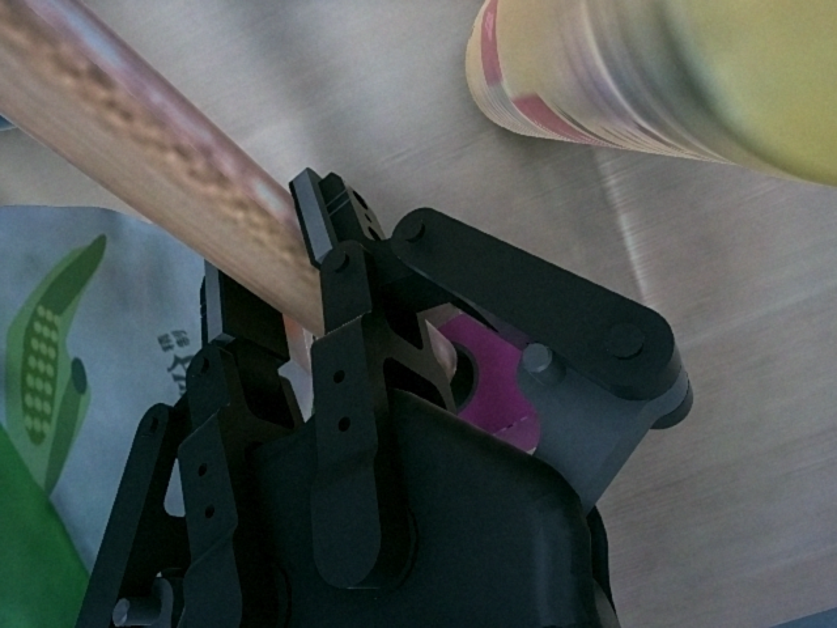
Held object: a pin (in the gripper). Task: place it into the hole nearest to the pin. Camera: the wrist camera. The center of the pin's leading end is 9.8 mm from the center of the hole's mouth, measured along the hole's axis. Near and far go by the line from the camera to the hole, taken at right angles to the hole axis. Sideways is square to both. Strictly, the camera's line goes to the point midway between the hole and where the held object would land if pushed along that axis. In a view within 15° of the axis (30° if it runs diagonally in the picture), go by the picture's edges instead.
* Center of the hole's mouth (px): (439, 379)
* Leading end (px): (427, 370)
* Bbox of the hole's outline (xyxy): [407, 346, 473, 416]
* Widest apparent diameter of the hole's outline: 74 px
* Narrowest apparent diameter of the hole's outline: 62 px
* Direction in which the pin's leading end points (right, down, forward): [0.56, 0.52, 0.65]
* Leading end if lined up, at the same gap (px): (428, 371)
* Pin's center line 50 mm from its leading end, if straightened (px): (353, 312)
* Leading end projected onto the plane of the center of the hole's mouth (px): (438, 379)
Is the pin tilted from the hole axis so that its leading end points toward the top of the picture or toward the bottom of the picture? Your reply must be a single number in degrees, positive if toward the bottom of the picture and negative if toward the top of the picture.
+1
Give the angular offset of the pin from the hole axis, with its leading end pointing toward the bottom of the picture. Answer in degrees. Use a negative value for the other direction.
+1
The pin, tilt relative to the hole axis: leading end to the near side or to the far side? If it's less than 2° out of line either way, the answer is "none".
Near side
